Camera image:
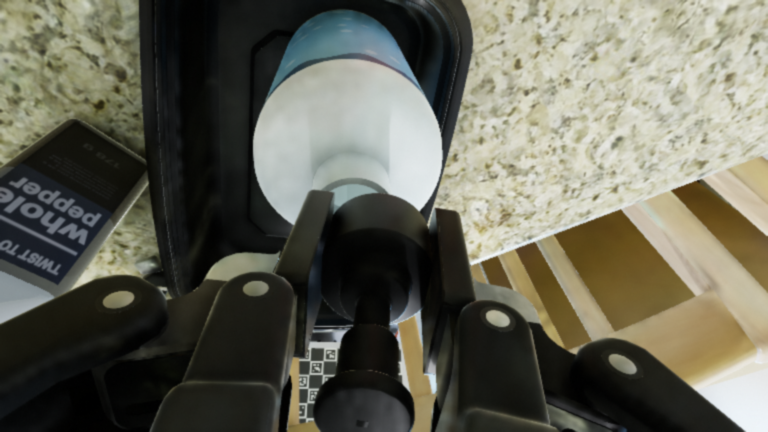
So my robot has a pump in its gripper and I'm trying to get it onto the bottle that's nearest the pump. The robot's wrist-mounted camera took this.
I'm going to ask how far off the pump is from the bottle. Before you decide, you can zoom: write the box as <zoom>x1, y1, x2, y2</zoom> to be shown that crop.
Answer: <zoom>200, 42, 590, 432</zoom>
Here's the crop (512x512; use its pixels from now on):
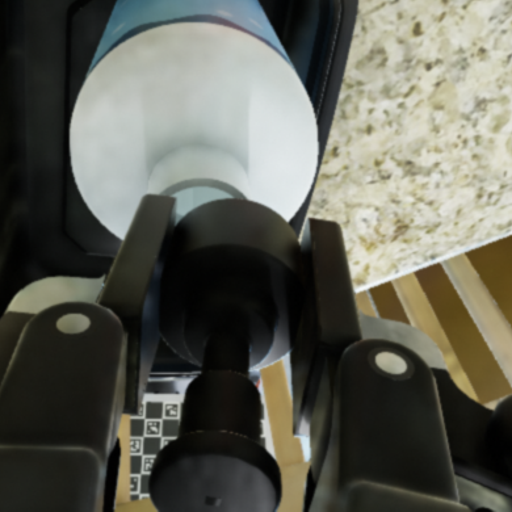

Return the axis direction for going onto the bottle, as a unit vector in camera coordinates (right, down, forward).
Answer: [-0.09, -0.57, 0.82]

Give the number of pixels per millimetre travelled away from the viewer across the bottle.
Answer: 3.8

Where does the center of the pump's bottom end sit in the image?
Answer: [234, 258]

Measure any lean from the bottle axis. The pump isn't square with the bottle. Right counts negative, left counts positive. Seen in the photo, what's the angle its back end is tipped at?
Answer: 7°

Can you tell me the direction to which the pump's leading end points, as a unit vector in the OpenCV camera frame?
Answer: [0.03, -0.46, 0.89]

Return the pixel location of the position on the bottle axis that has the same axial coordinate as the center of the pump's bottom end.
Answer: [202, 251]

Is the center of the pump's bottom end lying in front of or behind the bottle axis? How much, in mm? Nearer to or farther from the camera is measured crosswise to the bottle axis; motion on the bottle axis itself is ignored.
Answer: Behind, 2.4 mm

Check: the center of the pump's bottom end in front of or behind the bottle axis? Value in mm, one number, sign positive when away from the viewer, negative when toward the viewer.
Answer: 2.4

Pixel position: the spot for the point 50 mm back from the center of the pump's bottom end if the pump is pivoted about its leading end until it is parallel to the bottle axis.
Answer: [264, 488]

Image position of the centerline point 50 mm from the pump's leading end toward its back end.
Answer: [217, 460]

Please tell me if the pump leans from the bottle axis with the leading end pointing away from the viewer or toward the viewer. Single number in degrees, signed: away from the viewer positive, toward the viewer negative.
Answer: 7

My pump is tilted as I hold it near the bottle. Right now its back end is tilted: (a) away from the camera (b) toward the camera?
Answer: b

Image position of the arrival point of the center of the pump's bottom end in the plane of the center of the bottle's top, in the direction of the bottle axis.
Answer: [231, 233]

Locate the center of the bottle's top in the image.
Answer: [200, 227]
